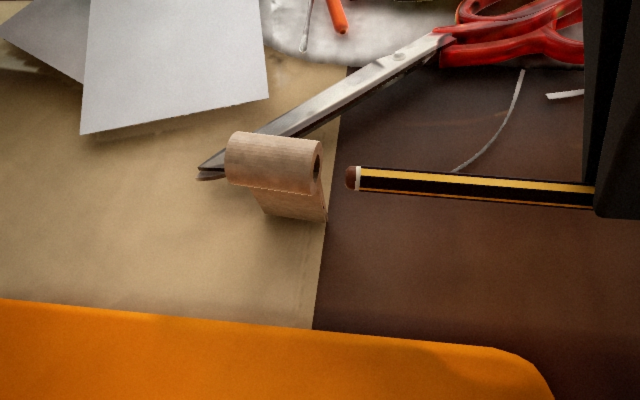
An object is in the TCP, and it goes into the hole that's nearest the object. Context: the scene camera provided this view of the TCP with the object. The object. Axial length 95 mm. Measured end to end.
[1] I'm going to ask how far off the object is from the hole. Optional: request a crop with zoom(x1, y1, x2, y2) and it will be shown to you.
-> zoom(300, 40, 520, 260)
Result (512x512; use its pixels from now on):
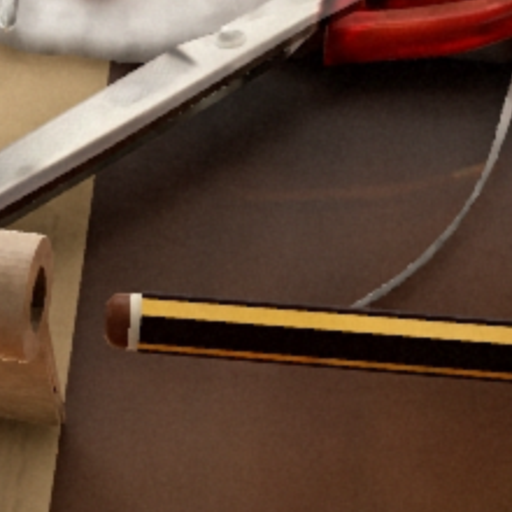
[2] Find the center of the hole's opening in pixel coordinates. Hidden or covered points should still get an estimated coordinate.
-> [38, 299]
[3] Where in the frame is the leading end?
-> [105, 319]
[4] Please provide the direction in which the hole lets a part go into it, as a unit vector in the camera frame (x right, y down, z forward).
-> [-0.97, -0.15, 0.19]
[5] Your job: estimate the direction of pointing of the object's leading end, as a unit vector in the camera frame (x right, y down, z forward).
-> [-0.99, -0.08, 0.07]
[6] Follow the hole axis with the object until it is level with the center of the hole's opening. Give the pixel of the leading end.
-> [34, 309]
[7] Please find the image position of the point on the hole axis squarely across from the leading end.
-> [108, 309]
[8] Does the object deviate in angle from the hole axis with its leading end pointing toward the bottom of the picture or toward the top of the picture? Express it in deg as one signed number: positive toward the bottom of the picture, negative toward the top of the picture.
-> +3
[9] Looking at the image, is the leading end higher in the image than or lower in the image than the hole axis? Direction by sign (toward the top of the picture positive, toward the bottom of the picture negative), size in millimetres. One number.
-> -1.3
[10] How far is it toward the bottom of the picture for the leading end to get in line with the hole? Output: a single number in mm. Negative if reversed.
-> -1.3
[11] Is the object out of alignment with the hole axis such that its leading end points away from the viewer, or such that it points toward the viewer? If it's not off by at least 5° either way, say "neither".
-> Toward
